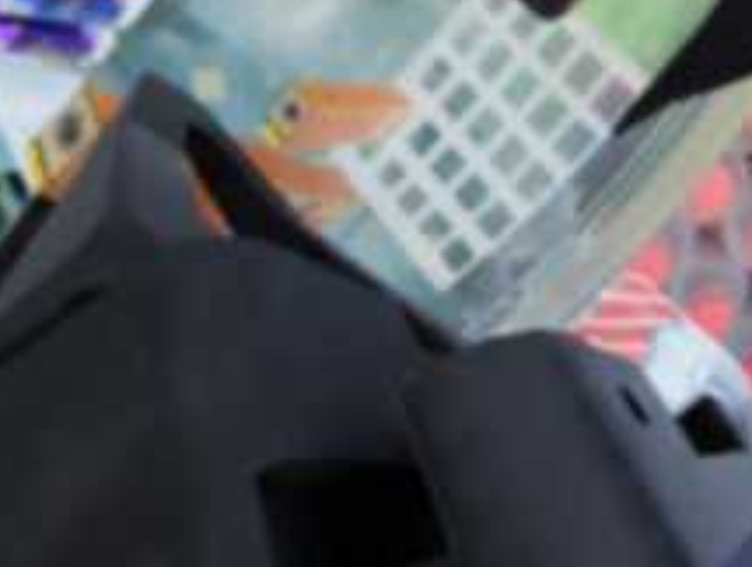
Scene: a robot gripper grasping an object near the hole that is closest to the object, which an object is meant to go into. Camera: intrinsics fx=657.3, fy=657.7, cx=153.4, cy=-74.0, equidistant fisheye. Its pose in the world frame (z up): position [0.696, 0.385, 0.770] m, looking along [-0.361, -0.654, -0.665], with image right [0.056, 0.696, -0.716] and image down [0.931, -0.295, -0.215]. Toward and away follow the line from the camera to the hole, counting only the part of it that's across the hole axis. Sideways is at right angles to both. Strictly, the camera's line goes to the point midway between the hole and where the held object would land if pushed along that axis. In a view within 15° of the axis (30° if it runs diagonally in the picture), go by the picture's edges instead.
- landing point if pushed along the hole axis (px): [443, 174]
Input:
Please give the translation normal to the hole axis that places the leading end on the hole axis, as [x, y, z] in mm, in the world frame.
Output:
[-2.5, -1.7, 0.0]
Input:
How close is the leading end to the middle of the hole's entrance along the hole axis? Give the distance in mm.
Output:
Unclear from this far: probably 69 to 94 mm. A closer look would help.
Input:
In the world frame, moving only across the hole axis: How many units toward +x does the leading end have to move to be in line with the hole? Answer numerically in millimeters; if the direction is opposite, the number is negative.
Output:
-2.5
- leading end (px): [322, 206]
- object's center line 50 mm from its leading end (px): [189, 175]
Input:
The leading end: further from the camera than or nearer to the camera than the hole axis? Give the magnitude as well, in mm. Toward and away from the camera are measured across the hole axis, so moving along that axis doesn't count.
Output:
nearer, 1.4 mm
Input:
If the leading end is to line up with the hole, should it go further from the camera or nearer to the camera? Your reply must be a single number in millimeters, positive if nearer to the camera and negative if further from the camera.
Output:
-1.4
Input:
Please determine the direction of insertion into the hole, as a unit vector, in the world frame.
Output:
[0.00, 0.00, -1.00]
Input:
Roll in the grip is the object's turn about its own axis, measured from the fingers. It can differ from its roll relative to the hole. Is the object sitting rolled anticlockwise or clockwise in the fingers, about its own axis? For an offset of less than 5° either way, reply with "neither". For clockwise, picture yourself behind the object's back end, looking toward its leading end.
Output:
neither
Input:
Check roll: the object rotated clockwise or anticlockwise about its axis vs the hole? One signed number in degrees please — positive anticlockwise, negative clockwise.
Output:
-1
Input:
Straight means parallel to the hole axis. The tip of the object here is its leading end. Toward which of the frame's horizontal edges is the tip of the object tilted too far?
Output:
Toward the bottom edge
